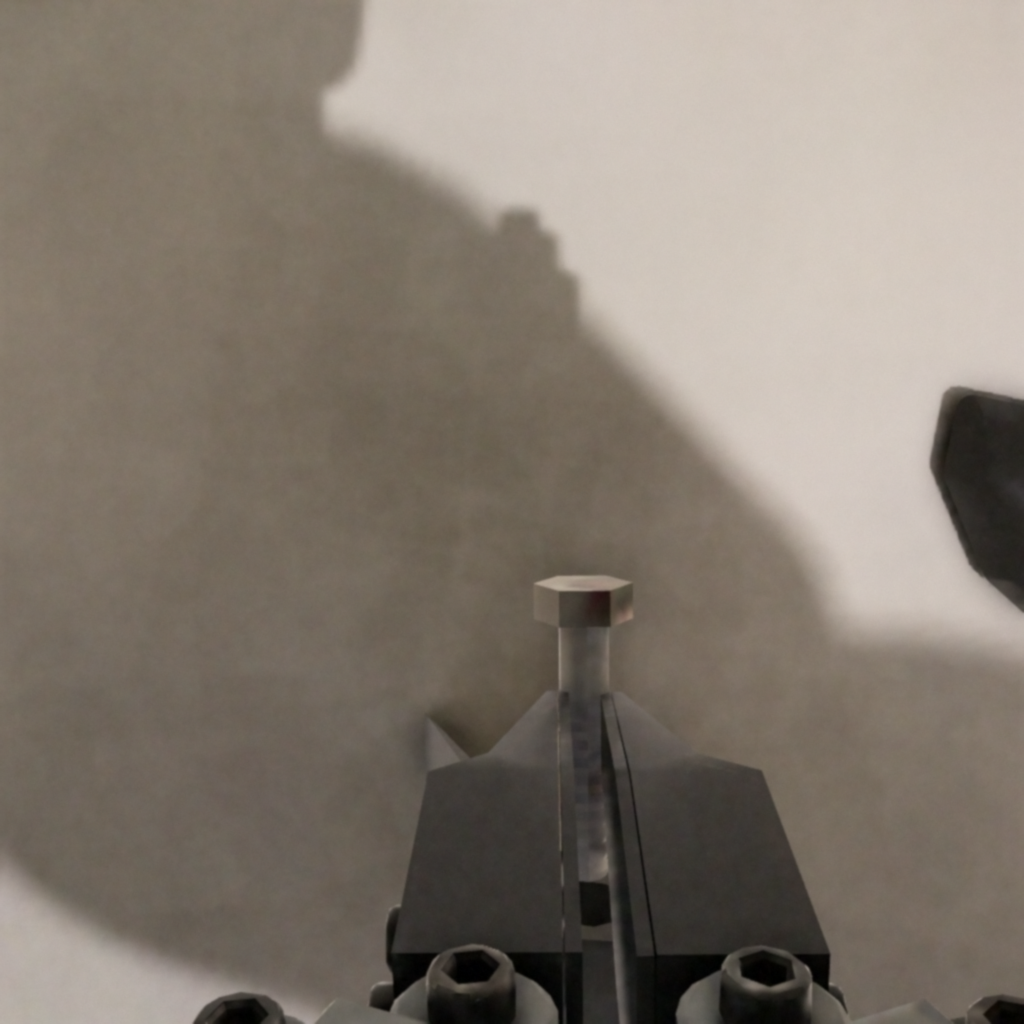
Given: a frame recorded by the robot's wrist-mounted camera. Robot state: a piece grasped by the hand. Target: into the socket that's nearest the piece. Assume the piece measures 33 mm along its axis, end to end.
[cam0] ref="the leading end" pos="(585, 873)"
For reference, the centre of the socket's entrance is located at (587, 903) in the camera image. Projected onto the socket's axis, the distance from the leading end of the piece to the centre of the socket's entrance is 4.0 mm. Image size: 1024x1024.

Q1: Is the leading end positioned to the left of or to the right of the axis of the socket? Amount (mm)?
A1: Left, 0.3 mm
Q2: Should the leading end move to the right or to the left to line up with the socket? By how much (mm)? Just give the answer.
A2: Right, 0.3 mm
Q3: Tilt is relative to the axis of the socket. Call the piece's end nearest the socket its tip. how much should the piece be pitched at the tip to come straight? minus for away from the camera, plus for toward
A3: -8°
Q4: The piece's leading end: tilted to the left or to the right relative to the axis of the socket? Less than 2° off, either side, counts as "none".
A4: none
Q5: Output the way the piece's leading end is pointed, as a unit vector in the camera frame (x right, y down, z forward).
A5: [0.01, 0.99, 0.11]
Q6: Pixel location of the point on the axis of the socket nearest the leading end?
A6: (588, 872)
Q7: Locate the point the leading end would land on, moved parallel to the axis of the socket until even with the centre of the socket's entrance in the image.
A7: (585, 903)
